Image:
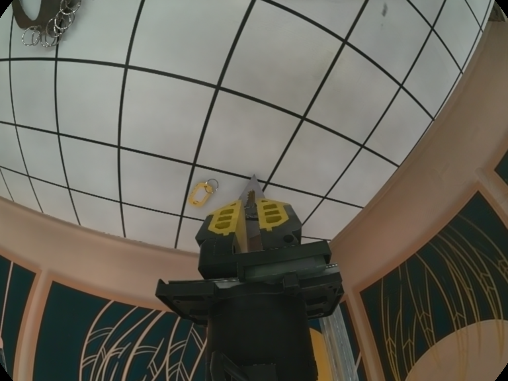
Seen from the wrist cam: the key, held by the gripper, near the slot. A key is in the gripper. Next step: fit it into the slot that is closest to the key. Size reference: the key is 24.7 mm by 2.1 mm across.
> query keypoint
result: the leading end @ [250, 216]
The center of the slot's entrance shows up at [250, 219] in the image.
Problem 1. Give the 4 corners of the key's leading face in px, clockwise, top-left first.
[240, 217], [260, 213], [261, 215], [241, 219]
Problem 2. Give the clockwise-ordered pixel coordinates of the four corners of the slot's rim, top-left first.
[238, 216], [263, 218], [263, 221], [237, 219]
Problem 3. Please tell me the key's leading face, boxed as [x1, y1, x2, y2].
[240, 213, 261, 219]
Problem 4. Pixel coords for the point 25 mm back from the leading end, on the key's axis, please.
[250, 205]
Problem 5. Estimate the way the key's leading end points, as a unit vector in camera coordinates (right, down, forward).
[-0.01, 0.51, 0.86]
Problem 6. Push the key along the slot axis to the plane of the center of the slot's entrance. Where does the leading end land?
[250, 219]
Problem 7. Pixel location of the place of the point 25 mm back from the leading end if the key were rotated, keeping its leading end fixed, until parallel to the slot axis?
[251, 198]
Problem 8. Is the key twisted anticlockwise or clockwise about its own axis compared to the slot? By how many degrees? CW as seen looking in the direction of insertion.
14 degrees anticlockwise
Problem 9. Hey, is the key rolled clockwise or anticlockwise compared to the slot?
Anticlockwise
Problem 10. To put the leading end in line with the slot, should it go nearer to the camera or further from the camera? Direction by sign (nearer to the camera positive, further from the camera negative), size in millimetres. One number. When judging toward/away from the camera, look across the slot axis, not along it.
-0.5
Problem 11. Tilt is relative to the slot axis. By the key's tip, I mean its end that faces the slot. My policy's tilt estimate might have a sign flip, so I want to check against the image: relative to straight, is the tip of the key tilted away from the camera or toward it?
The tip is tilted away from the camera.
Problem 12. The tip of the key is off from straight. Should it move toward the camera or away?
toward
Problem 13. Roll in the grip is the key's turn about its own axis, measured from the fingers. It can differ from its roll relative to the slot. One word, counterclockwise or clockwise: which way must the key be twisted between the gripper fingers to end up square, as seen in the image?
clockwise
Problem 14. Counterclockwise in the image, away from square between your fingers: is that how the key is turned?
Yes
